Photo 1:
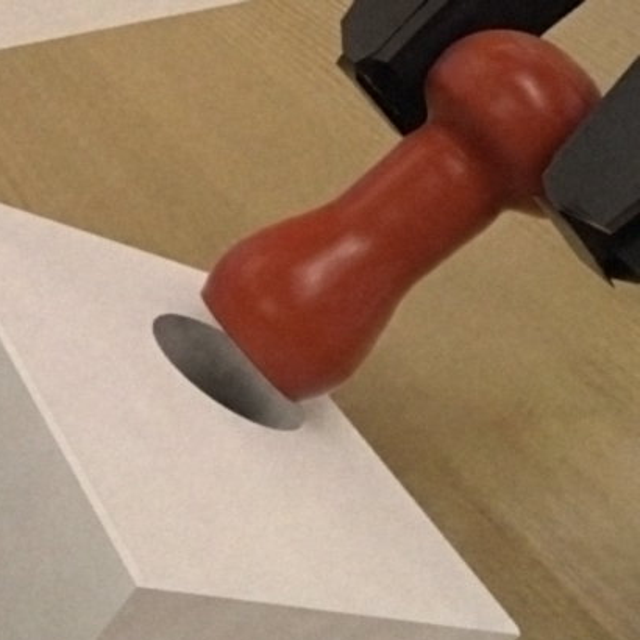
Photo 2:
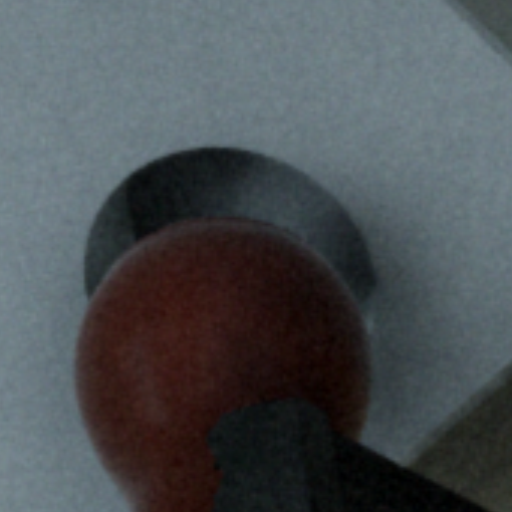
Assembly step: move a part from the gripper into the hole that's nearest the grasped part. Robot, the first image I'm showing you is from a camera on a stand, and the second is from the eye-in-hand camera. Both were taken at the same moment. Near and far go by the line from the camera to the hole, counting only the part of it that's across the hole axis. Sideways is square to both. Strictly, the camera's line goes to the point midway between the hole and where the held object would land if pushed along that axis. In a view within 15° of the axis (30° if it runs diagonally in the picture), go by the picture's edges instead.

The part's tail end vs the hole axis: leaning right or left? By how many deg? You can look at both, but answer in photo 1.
right, 14 deg
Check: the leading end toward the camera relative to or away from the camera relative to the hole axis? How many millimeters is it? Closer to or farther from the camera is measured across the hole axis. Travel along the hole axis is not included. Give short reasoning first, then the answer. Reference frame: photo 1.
Photo 1: leading end at (246,348), hole at (229,370)
Photo 2: leading end at (218,310), hole at (228,287)
Let g be the gap along the axis, d the offset away from photo 1's camera, and s the offset to the right in photo 1
s ≈ 0.2 mm
In photo 1 it looks 4.0 mm out along the axis: 0.94 g + 0.34 d = 4.0
In photo 2 it looks 0.0 mm across the axis (right is positive): 0.92 d + 0.4 s = 0.0
Solving: g = 4.3 mm, d = -0.1 mm
=> toward, 0.1 mm
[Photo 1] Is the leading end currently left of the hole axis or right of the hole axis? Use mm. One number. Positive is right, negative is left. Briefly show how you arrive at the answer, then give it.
Leading end at (246,348), hole at (229,370)
Gap along the axis ≈ 4.3 mm
Pushed straight in, it lands at (230,371)
Its miss has a component of 1.1 px right
Scale that way ≈ 6.83 px/mm
Offset = 1.1 / 6.83 = 0.2 mm
=> 0.2
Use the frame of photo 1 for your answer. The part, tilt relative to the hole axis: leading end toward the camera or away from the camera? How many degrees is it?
toward, 14 deg
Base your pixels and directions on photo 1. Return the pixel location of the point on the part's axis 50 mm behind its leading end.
(529,114)
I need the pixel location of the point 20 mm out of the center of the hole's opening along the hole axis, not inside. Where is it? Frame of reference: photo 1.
(308,261)
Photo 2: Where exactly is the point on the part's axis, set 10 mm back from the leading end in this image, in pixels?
(224,388)
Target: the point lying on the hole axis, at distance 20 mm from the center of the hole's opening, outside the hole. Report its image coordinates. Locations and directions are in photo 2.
(181,396)
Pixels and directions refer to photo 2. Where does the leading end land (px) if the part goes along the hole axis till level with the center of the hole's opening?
(227,288)
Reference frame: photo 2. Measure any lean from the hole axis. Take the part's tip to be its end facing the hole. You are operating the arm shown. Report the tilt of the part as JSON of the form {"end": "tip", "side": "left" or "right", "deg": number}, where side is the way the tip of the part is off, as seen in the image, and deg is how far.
{"end": "tip", "side": "left", "deg": 18}
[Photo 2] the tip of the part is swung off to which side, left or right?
left
